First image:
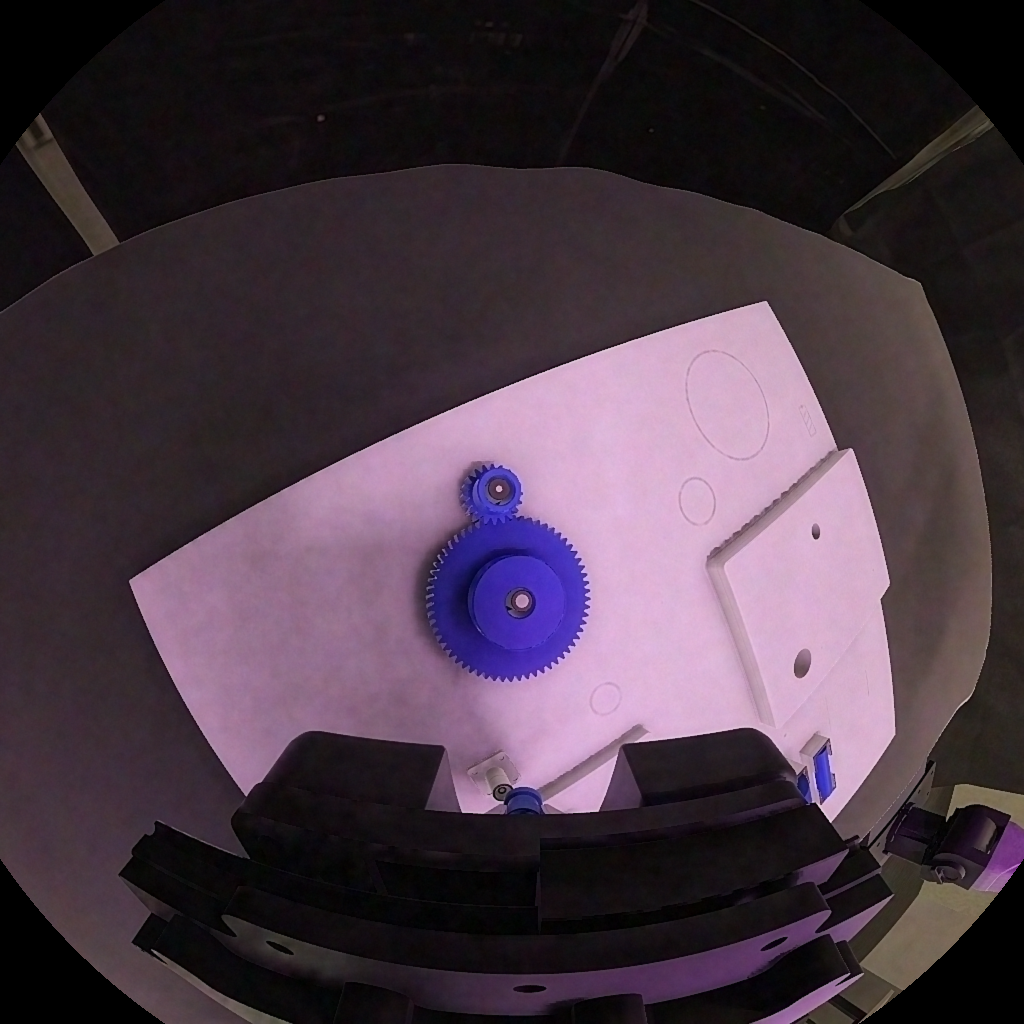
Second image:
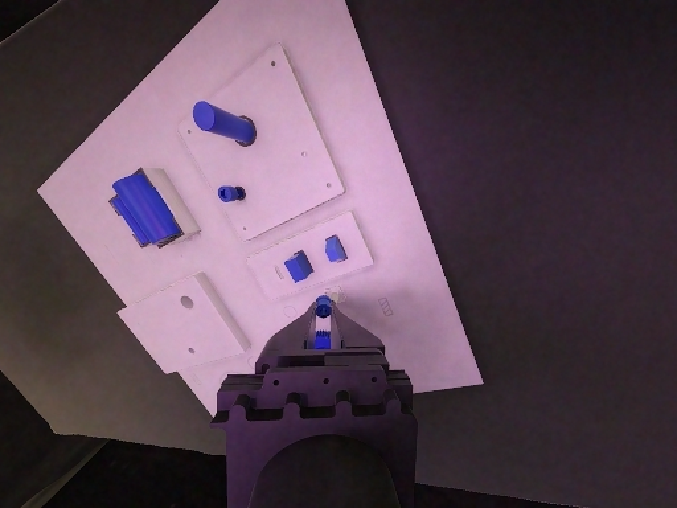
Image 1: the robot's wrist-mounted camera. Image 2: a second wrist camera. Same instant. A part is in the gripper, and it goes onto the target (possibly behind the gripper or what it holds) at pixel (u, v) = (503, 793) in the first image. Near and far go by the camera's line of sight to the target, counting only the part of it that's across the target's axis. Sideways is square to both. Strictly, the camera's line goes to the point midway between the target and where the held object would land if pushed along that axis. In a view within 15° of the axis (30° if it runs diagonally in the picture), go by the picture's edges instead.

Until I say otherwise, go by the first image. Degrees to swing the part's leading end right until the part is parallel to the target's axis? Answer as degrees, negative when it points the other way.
-15
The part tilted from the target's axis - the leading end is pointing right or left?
right
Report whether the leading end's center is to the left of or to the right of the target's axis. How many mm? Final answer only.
right, 5.2 mm
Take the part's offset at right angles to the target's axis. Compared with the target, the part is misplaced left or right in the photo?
Right
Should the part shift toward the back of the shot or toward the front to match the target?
Toward the front
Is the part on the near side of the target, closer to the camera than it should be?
No
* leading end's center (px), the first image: [523, 801]
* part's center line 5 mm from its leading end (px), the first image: [523, 808]
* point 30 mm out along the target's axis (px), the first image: [525, 836]
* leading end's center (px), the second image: [323, 301]
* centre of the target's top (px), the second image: [331, 304]
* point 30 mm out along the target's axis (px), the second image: [322, 324]
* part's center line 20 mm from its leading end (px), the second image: [323, 315]
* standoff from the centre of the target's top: 3.0 mm
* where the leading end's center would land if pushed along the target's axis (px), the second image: [324, 300]
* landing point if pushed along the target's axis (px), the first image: [520, 797]
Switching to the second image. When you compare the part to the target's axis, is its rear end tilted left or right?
right
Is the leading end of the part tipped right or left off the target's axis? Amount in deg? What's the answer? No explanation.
left, 14°
